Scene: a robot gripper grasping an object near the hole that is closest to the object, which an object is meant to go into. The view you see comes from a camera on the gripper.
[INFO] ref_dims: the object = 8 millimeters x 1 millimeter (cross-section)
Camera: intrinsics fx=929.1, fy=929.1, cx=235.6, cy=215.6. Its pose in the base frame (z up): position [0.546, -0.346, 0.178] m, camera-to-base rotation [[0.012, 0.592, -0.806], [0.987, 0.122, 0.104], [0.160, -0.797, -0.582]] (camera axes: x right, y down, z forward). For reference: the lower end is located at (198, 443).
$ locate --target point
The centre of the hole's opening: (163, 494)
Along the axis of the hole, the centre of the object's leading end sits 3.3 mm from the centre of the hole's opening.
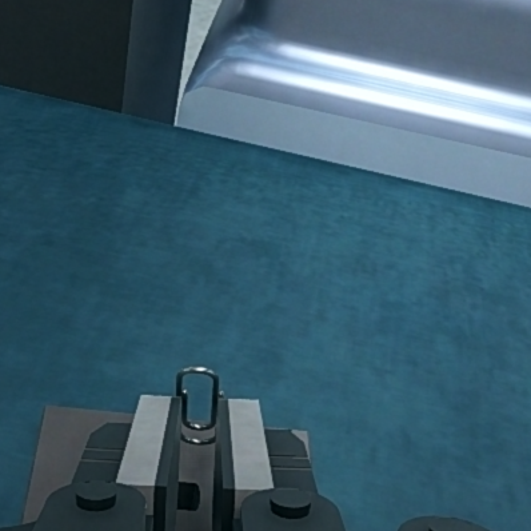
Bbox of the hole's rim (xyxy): [126, 476, 200, 511]
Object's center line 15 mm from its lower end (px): (199, 406)
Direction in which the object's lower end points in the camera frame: [-0.04, 0.61, 0.79]
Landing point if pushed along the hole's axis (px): (195, 454)
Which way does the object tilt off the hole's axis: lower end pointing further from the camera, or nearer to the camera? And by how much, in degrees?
17° further
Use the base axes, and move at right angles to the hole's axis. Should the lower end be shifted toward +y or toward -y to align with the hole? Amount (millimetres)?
5 mm -y
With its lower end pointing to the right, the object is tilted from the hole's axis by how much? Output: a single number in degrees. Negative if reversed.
+5
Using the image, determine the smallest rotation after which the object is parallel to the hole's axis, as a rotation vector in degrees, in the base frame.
[-7, -16, 0]
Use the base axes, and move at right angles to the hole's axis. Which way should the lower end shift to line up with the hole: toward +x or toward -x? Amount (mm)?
9 mm +x
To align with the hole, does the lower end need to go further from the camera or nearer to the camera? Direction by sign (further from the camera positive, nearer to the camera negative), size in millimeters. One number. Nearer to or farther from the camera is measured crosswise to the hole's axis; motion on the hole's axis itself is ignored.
-10
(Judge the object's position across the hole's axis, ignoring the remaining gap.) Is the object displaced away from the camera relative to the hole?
Yes
